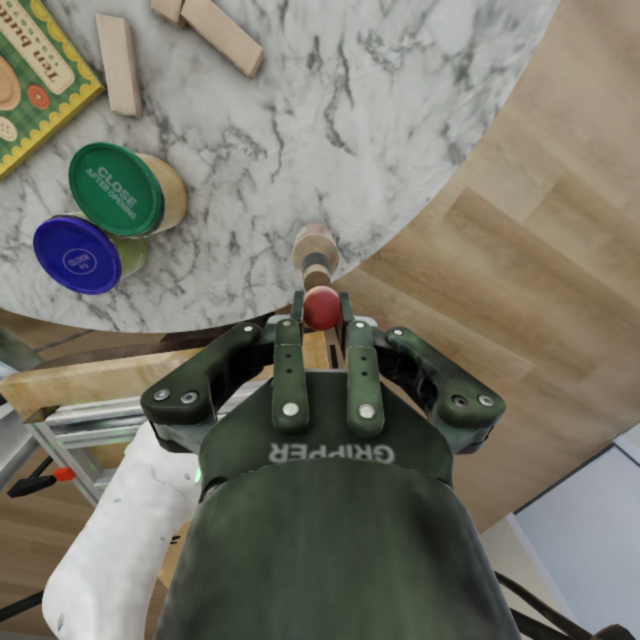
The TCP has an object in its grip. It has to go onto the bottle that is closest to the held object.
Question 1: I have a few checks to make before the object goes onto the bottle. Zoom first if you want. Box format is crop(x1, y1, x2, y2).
crop(280, 250, 380, 350)
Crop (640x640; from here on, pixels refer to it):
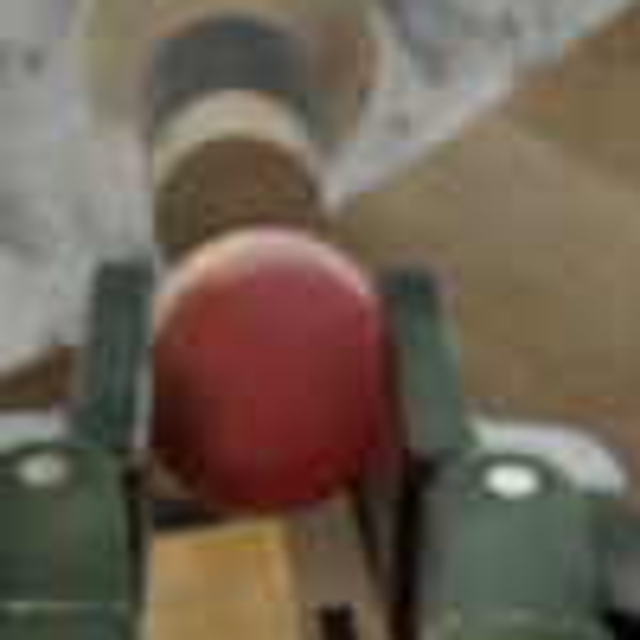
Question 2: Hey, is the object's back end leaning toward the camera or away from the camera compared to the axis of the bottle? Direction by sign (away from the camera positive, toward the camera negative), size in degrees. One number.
-9
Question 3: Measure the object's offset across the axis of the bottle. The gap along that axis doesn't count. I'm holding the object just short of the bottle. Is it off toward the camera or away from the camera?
It's off away from the camera.
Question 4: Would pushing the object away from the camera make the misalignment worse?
Yes
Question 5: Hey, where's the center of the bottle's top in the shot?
[238, 219]
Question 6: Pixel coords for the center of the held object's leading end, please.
[264, 348]
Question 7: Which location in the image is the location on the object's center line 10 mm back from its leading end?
[269, 372]
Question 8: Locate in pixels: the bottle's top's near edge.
[231, 133]
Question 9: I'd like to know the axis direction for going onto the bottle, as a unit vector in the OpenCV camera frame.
[-0.03, -0.45, 0.89]
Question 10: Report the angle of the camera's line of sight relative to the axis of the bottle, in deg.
19
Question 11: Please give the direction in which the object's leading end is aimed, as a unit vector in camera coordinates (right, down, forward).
[-0.04, -0.30, 0.95]
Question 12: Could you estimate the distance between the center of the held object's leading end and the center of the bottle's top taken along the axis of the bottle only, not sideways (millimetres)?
34.4
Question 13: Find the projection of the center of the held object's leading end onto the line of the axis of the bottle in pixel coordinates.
[245, 328]
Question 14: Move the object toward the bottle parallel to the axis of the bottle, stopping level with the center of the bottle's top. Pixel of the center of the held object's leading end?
[254, 236]
